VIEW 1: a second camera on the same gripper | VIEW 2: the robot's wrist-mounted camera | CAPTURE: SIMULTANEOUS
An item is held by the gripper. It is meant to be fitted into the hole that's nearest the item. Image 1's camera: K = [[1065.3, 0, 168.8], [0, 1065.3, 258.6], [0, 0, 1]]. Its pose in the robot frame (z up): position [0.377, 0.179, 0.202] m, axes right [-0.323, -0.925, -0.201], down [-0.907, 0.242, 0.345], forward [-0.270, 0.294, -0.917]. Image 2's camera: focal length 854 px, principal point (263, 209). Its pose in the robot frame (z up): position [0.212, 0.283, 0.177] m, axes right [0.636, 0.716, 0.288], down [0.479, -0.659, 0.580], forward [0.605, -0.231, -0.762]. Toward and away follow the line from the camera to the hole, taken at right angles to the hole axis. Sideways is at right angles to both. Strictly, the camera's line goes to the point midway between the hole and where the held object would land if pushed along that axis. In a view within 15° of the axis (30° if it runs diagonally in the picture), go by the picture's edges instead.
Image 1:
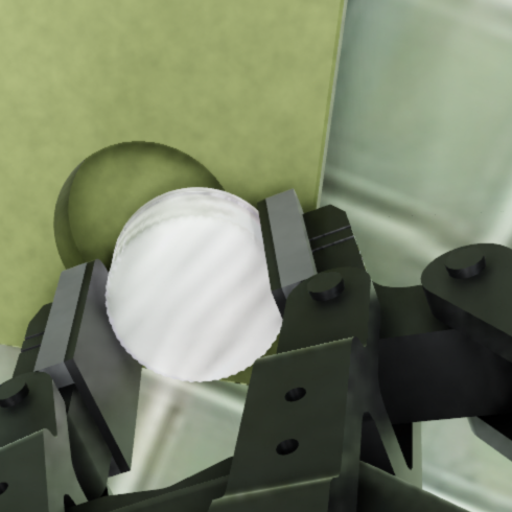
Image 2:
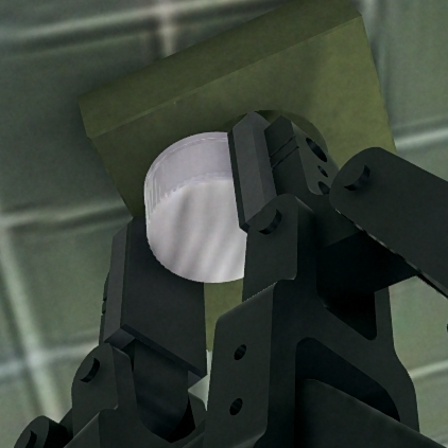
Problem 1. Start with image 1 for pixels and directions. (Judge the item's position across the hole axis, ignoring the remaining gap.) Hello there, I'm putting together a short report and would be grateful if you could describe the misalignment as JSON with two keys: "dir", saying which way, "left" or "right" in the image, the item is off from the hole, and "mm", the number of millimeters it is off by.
{"dir": "right", "mm": 11.8}

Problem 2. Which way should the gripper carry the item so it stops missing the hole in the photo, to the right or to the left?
It should carry it to the left.

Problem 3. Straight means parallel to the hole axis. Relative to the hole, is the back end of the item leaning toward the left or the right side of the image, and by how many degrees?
Toward the right side, 8 degrees

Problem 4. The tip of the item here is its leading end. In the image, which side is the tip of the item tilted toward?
Left
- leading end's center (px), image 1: (197, 268)
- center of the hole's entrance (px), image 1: (144, 233)
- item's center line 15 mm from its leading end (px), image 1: (195, 301)
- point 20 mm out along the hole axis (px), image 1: (117, 271)
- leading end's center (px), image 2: (212, 188)
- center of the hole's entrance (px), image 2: (258, 175)
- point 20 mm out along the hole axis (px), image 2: (284, 225)
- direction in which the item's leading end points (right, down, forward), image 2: [-0.14, -0.63, 0.77]
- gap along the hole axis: 0.27 cm
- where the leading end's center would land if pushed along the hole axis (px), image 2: (209, 181)
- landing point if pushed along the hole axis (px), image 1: (200, 262)
